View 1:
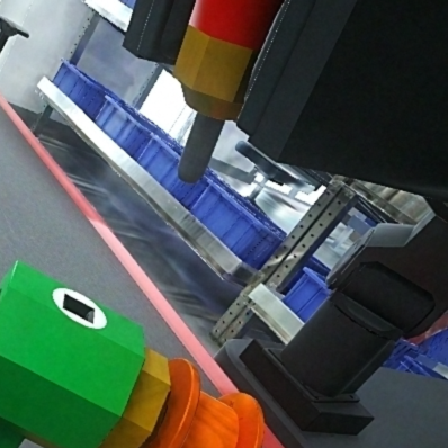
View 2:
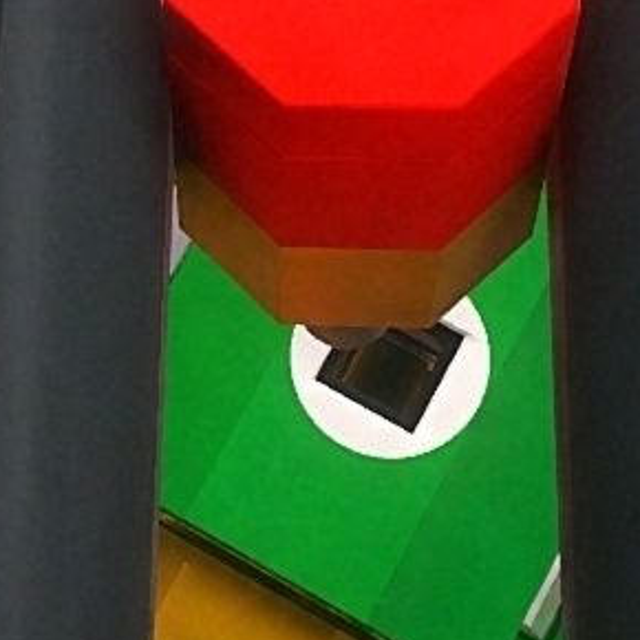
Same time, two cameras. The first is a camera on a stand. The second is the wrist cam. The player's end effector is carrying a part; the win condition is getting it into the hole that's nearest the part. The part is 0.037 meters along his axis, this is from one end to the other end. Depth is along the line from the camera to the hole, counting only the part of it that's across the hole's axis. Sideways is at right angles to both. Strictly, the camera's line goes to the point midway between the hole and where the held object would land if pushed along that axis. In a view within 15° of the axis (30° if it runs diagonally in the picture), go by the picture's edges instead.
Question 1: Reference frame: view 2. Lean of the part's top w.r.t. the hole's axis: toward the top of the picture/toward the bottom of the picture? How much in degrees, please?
17° up
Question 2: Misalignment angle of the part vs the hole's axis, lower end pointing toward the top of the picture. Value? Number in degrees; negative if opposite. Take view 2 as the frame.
-17
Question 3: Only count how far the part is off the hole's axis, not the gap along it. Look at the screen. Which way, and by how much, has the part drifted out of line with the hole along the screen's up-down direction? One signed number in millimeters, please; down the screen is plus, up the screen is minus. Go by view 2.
+1.7 mm
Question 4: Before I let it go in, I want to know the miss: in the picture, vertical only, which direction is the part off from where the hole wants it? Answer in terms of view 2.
Down
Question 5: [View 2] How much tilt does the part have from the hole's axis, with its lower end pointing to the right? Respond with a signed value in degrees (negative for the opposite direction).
-1
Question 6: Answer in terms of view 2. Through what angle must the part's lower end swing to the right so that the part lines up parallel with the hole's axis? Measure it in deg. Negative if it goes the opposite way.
1
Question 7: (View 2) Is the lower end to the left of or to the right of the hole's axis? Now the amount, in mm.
3.5 mm left
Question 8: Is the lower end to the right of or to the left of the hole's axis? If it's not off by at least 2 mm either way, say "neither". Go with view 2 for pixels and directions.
left
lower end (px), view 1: [187, 180]
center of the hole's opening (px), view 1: [79, 307]
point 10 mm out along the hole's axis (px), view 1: [104, 270]
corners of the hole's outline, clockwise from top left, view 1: [66, 293], [94, 308], [92, 322], [64, 307]
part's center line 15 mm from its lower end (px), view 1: [218, 98]
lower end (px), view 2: [344, 319]
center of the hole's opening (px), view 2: [390, 357]
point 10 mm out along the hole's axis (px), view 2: [395, 339]
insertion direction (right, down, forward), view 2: [0.08, 0.24, 0.97]
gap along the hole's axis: 33.7 mm
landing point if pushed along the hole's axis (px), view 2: [337, 383]
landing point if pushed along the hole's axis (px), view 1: [92, 319]
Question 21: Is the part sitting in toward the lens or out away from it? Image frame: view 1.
in
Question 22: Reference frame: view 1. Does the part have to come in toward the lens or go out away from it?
out
